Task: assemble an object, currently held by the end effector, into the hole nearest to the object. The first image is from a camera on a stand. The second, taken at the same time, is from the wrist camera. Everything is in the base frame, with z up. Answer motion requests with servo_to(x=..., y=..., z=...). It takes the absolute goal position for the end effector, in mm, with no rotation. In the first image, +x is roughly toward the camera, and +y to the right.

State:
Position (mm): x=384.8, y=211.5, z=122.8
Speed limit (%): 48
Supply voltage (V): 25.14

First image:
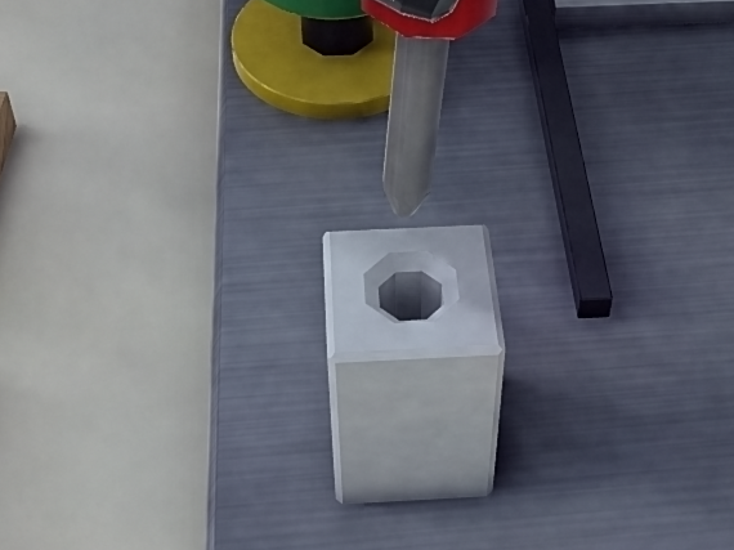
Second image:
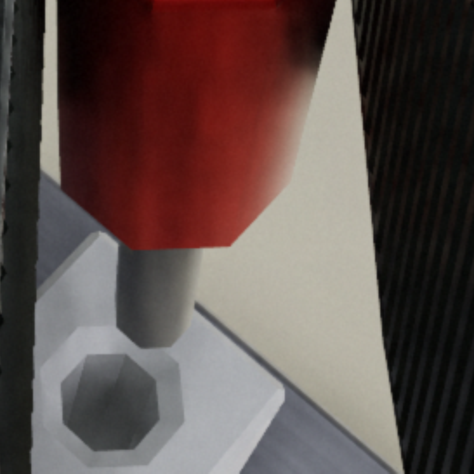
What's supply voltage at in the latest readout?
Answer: 25.14 V

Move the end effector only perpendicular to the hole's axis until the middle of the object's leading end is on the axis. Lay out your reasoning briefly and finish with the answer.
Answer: Now at x=384.8, y=211.5, z=122.8
Move by x=-1.0, y=1.1, z=0.0
x: 384.8 - 1.0 = 383.8
y: 211.5 + 1.1 = 212.6
z: 122.8 + 0.0 = 122.8
=> servo_to(x=383.8, y=212.6, z=122.8)
